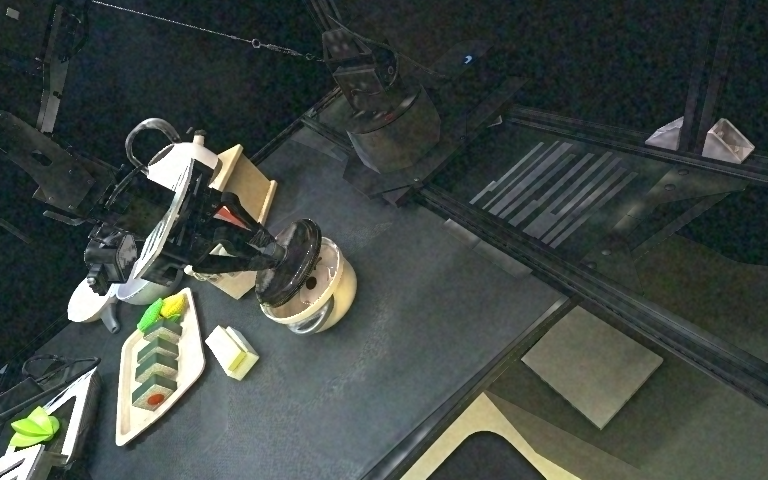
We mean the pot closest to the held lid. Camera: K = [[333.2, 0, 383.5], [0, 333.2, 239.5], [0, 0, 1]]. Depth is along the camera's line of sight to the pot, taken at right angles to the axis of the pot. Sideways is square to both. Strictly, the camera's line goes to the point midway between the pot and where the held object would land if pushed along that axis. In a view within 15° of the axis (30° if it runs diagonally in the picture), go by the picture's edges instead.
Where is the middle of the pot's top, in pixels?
x=298, y=275
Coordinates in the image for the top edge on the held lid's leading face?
x=314, y=221
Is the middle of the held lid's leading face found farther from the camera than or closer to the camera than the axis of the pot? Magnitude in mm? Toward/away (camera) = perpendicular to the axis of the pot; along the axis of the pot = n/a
Farther, 9.9 mm
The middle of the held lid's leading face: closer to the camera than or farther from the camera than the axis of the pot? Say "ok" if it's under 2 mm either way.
Farther
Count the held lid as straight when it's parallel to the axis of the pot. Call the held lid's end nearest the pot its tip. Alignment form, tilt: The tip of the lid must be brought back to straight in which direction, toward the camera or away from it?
The tip must be brought back 7° away from the camera.
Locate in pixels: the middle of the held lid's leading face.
x=289, y=262
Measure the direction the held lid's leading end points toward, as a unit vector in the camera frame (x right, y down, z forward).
[0.65, 0.46, 0.61]
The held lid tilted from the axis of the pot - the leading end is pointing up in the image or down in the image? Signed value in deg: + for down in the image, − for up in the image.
-12
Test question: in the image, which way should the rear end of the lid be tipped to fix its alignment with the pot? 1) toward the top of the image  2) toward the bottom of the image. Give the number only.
1
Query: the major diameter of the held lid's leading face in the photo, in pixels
98 px
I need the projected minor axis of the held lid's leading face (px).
43 px
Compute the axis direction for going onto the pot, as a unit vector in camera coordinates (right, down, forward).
[0.45, 0.59, 0.67]
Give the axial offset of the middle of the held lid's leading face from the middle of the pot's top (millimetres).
14.8 mm
